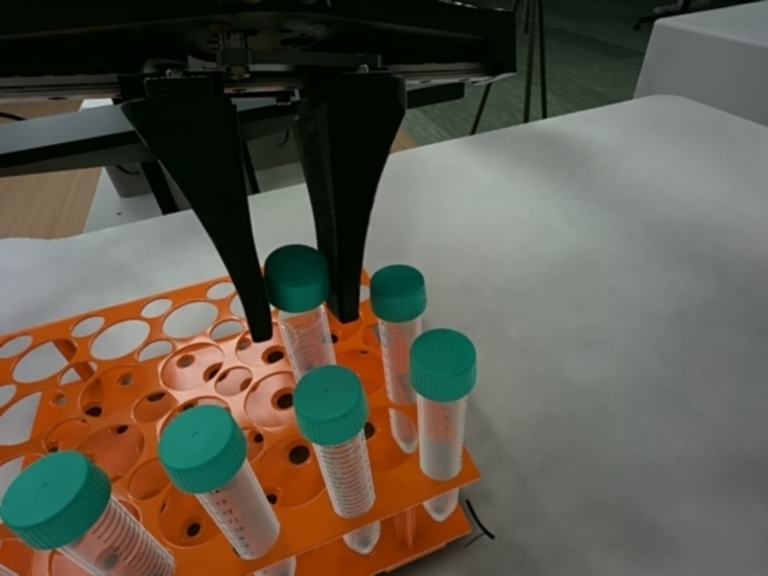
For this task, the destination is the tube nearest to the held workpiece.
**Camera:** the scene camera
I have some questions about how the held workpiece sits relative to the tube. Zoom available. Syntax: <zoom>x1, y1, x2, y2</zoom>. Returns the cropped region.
<zoom>250, 250, 380, 380</zoom>
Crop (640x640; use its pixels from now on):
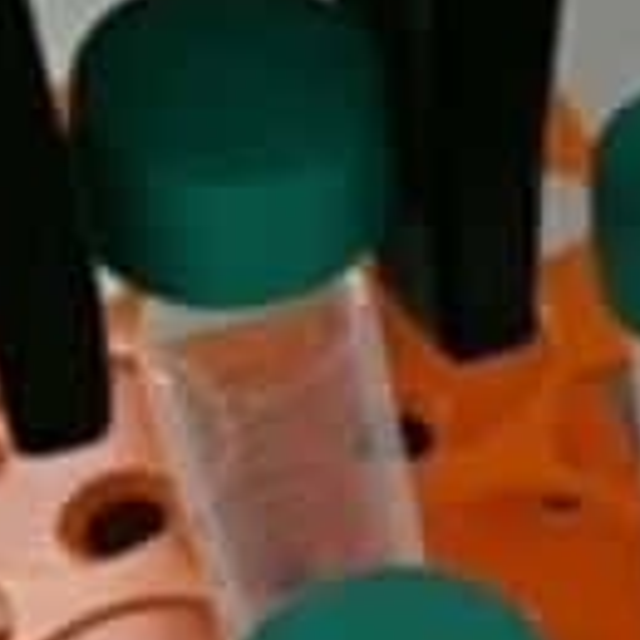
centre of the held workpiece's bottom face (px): (231, 189)
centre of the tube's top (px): (253, 318)
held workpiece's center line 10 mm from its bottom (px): (228, 86)
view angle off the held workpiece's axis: 42 degrees
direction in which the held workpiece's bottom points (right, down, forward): [-0.12, 0.66, 0.74]
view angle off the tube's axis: 48 degrees
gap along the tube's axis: 9.5 mm
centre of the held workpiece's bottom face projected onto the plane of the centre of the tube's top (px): (257, 291)

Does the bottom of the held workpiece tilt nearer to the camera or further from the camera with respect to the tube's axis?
further

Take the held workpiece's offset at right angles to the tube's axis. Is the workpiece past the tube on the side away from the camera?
Yes

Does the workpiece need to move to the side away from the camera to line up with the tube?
No

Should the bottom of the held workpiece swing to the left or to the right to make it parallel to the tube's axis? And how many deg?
8 degrees right
